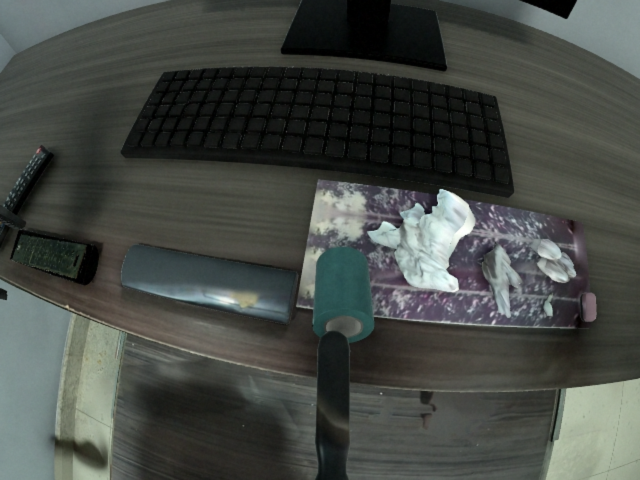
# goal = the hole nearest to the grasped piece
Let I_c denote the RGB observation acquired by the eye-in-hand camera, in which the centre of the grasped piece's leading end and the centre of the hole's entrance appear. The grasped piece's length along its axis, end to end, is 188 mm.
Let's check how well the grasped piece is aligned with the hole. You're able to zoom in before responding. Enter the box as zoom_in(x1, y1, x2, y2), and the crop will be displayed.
zoom_in(230, 270, 400, 440)
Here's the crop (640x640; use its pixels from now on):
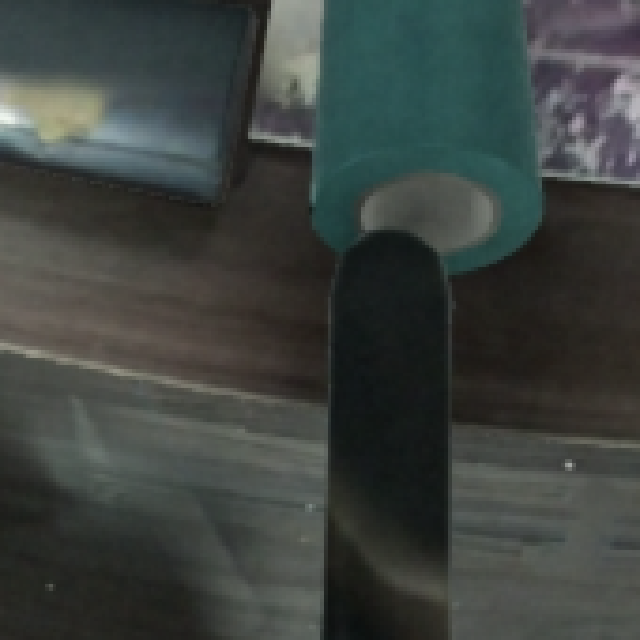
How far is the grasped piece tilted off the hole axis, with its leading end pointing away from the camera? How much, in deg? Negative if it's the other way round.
-15.1
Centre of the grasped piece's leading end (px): (390,231)
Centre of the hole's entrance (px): (427,216)
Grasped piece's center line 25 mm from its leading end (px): (389,389)
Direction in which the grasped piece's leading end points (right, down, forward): [0.02, -0.82, 0.58]
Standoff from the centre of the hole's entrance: 3 mm
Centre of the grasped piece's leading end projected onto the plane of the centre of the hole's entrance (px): (391,215)
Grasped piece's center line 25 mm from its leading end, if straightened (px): (389,374)
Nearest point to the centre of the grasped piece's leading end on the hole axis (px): (427,233)
